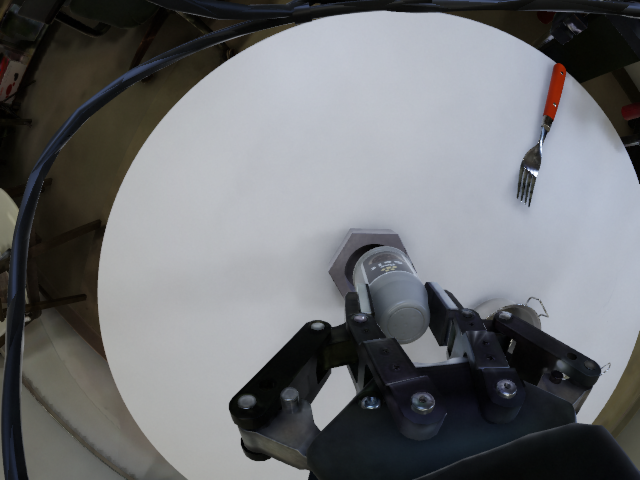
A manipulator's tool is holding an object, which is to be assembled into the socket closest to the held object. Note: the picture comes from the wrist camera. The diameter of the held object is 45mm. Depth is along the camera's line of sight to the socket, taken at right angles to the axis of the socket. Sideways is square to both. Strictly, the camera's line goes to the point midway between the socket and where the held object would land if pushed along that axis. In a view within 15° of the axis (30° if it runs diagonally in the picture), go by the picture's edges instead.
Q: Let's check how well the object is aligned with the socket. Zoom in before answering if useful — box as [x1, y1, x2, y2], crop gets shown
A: [300, 190, 470, 360]
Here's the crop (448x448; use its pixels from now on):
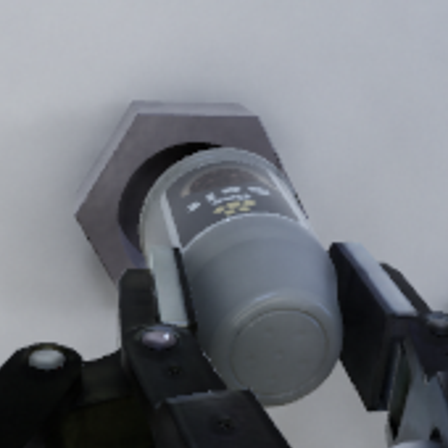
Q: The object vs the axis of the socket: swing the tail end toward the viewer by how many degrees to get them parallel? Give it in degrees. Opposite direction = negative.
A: 4
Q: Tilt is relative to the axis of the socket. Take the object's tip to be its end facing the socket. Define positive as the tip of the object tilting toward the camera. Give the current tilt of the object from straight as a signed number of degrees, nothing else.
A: 4
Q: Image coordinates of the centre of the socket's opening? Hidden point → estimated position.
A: [193, 218]
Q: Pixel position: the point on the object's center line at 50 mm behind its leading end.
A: [256, 305]
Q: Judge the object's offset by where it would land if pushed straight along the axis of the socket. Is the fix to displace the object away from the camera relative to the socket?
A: Yes
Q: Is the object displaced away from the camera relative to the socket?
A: No
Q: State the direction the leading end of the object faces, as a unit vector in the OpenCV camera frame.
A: [0.04, -0.23, 0.97]
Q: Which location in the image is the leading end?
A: [219, 225]
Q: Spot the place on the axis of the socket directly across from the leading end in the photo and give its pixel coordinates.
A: [209, 250]
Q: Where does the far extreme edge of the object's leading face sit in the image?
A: [251, 288]
